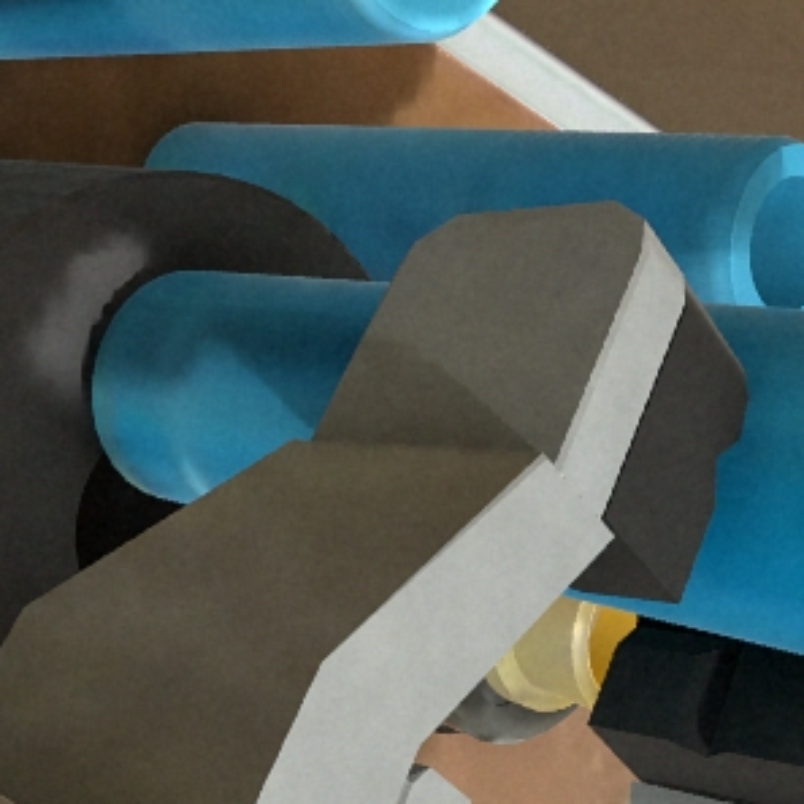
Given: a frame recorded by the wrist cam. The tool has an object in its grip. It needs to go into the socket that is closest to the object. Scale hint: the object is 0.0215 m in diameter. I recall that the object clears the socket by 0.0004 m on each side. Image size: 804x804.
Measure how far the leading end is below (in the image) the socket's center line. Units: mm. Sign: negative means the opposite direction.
-12.6

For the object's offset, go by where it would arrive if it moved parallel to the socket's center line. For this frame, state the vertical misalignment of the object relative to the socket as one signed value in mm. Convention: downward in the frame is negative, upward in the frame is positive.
+12.6 mm

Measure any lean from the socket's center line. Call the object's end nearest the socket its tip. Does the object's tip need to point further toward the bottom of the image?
No

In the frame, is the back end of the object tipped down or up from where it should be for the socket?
up

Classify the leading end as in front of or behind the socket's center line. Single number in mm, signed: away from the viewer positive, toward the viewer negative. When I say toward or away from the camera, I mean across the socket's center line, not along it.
-5.7

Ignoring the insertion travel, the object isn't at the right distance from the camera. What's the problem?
It's too close to the camera.

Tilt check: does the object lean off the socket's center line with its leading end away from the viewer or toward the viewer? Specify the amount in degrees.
1 deg toward

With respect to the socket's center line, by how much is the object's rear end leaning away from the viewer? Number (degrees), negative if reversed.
1
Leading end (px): [183, 384]
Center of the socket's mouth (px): [174, 519]
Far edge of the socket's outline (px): [259, 542]
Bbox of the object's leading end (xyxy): [89, 270, 270, 497]
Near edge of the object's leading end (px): [93, 353]
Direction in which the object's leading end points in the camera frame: [-0.65, -0.08, 0.75]
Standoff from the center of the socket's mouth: 2.8 mm
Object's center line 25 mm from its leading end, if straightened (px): [360, 427]
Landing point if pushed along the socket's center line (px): [167, 380]
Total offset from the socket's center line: 13.9 mm
